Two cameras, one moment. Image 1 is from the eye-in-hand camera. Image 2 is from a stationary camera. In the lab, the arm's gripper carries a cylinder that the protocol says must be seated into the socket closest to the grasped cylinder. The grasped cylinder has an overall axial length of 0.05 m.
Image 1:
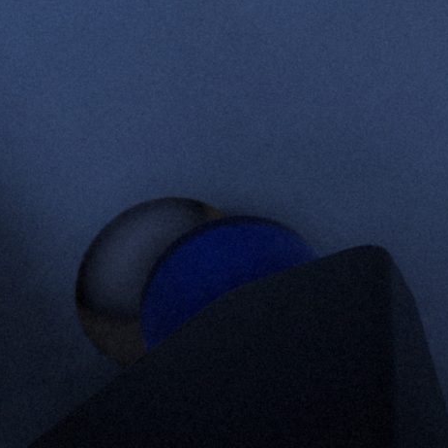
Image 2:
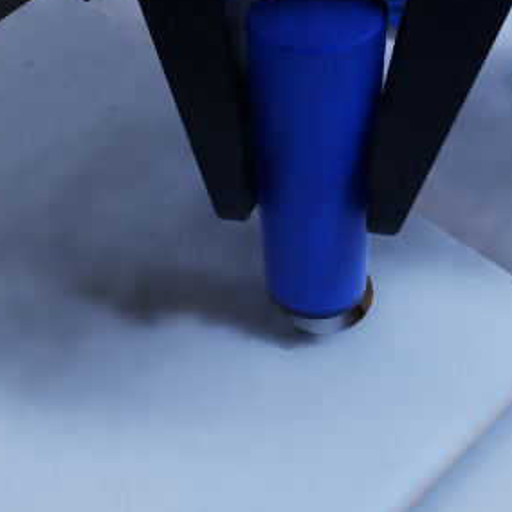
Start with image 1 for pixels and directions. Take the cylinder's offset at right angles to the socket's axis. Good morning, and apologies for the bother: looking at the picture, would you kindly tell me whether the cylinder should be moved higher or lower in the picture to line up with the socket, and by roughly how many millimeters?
Lower, by 1.3 mm
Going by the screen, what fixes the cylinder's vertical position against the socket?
Bring it lower
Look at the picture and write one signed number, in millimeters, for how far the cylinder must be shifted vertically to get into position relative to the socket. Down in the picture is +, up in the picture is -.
+1.3 mm
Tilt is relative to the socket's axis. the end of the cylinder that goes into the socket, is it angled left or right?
right
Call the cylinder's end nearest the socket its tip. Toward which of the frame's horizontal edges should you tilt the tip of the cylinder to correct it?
Toward the bottom edge
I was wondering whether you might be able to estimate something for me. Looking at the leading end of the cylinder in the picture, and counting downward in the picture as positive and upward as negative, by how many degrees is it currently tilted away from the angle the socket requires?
-4°
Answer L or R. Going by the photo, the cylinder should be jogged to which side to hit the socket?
L
